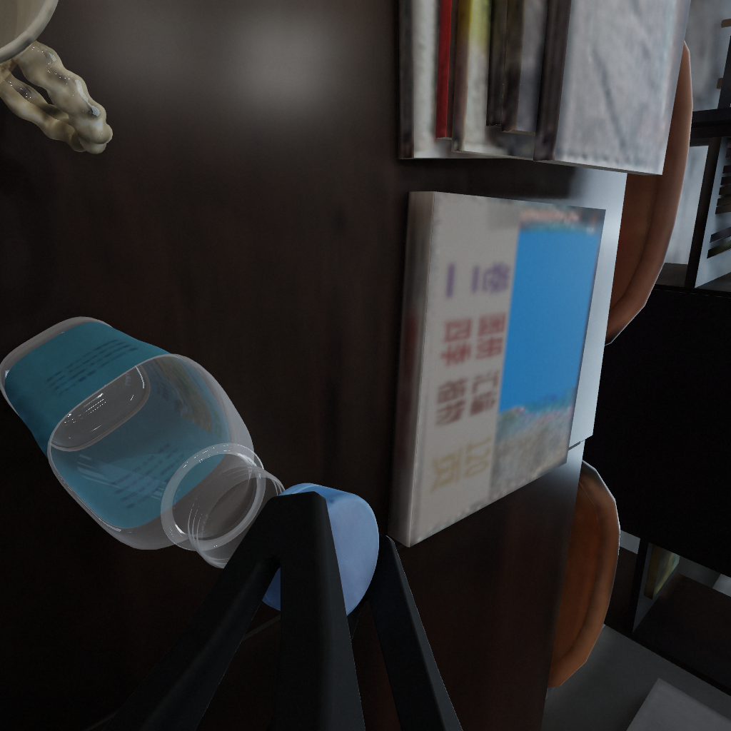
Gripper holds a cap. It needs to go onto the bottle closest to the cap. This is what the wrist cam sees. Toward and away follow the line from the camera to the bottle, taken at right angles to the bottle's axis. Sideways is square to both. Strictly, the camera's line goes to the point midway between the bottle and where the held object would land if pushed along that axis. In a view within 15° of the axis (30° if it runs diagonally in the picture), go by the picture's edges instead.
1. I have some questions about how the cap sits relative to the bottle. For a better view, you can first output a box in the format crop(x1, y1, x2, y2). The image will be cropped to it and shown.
crop(170, 430, 430, 690)
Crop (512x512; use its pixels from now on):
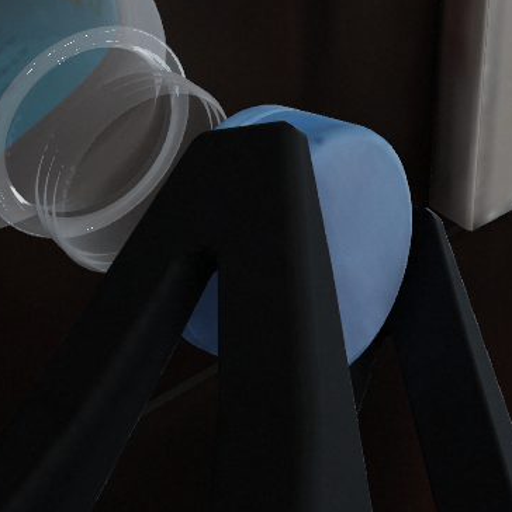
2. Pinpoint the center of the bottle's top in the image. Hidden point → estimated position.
(151, 181)
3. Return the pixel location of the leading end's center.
(248, 223)
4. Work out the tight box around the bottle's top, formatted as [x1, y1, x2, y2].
[59, 84, 235, 276]
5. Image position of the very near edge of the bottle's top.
(89, 132)
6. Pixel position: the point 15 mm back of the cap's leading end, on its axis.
(336, 254)
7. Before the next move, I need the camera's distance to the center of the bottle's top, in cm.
14.6 cm
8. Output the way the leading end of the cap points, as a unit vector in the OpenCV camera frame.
[-0.78, -0.03, 0.62]
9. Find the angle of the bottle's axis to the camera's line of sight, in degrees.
43°
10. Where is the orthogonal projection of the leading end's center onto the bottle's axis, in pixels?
(210, 228)
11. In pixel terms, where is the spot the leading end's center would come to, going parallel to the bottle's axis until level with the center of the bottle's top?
(189, 178)
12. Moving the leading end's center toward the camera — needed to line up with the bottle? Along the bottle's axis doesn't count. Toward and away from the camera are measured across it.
Yes
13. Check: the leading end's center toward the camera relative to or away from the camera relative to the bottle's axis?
Away
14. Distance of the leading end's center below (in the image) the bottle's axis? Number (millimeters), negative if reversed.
-3.3
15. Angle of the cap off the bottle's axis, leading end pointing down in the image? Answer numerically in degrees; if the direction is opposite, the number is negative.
13
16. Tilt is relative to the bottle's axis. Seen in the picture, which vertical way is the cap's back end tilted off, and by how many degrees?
Up, 13°
